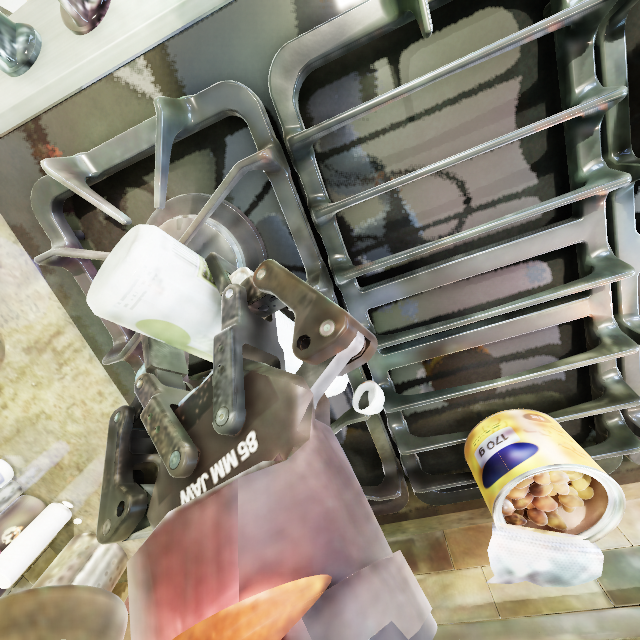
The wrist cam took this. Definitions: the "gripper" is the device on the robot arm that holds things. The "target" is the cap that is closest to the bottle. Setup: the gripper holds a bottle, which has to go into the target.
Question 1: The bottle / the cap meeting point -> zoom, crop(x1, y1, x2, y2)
crop(270, 280, 440, 450)
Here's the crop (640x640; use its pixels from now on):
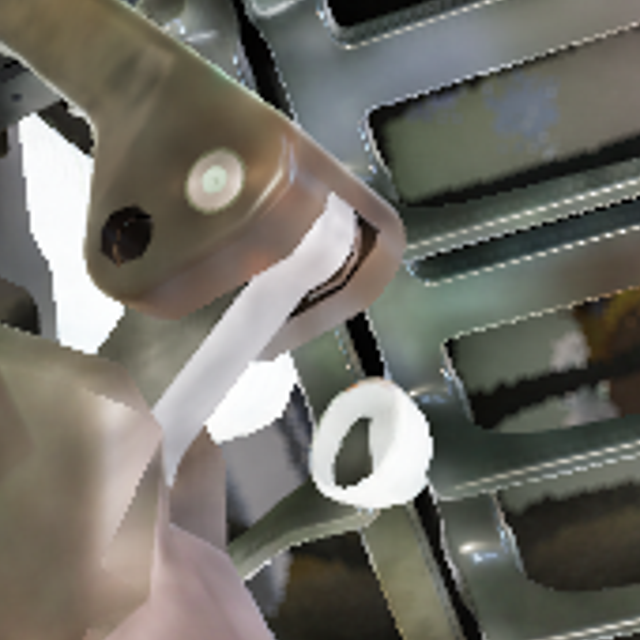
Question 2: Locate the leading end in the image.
(251, 381)
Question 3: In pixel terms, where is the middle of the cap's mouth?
(354, 435)
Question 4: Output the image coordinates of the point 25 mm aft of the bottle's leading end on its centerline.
(191, 349)
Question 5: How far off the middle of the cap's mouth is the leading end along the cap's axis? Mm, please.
26.2 mm
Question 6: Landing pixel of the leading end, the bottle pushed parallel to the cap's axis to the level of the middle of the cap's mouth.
(325, 427)
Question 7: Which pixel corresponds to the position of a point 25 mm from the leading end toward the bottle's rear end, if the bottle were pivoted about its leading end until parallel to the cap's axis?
(175, 334)
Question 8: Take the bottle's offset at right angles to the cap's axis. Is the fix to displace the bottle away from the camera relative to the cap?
No
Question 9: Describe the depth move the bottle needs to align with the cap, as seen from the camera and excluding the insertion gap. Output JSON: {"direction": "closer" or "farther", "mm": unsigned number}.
{"direction": "closer", "mm": 11.7}
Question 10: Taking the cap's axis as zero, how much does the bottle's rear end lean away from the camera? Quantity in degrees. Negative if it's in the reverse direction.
-19
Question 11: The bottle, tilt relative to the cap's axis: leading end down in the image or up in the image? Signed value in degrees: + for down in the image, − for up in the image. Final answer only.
-3
